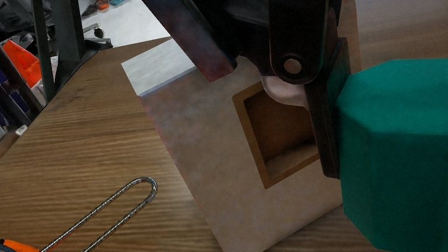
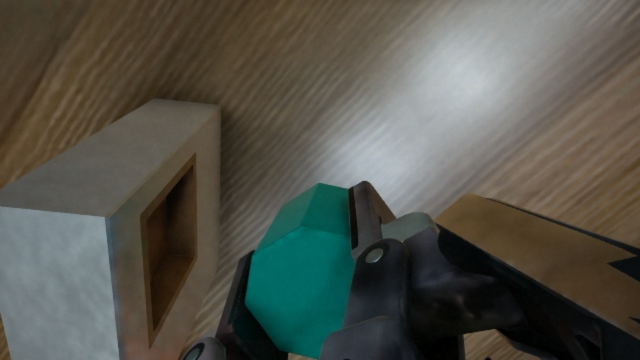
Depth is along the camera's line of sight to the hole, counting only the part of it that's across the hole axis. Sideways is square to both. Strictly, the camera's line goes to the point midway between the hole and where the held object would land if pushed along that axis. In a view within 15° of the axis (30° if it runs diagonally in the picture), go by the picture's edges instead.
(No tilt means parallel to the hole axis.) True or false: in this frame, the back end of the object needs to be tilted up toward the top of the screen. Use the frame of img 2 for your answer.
True
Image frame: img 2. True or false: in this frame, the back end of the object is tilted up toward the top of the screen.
False
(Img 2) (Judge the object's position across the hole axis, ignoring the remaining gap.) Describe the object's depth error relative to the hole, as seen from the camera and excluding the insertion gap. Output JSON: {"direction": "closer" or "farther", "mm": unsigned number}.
{"direction": "closer", "mm": 15.3}
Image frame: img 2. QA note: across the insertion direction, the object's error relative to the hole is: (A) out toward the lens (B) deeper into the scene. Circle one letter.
A
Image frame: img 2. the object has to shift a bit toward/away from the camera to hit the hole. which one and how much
away, 15.3 mm
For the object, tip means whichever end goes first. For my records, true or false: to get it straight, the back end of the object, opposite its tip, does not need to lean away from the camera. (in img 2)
False
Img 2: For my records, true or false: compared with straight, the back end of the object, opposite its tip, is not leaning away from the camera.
True
